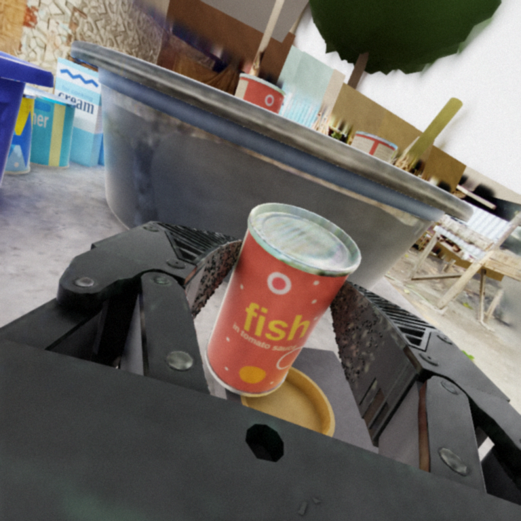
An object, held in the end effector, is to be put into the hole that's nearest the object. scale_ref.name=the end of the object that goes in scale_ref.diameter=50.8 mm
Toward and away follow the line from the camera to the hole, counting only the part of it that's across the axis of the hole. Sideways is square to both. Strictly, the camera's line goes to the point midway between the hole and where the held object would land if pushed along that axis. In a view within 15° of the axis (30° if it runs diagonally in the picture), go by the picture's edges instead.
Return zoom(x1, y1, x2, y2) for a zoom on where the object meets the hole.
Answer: zoom(40, 170, 360, 490)
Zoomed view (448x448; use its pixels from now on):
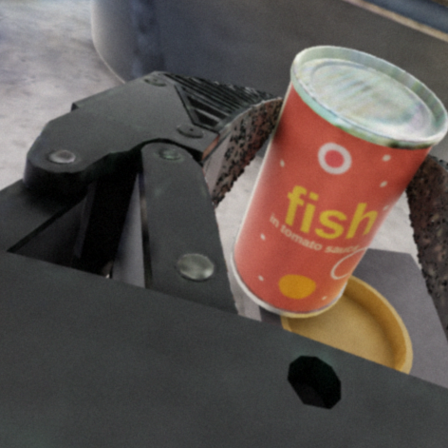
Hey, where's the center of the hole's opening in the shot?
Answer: [346, 321]
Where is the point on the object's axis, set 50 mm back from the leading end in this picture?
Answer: [330, 175]
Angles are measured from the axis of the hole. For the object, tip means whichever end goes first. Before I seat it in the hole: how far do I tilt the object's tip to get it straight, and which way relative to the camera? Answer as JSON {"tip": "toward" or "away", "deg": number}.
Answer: {"tip": "toward", "deg": 12}
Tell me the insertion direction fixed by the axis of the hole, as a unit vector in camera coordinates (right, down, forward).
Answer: [-0.36, 0.86, 0.36]
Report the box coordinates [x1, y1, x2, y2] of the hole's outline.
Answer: [286, 272, 406, 386]
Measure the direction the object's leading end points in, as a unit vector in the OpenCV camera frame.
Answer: [-0.31, 0.78, 0.54]
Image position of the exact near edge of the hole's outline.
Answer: [328, 373]
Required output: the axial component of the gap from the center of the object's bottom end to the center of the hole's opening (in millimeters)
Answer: 6.8 mm
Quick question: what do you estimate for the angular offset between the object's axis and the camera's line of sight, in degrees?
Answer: 40°
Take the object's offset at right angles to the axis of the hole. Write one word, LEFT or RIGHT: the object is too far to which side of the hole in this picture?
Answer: LEFT
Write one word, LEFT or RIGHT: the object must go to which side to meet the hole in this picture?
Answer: RIGHT
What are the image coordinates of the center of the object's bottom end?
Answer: [289, 259]
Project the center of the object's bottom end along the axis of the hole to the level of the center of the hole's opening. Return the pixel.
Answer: [284, 271]
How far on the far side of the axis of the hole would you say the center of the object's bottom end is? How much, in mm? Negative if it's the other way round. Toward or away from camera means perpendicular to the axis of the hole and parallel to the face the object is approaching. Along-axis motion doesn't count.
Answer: 6.5
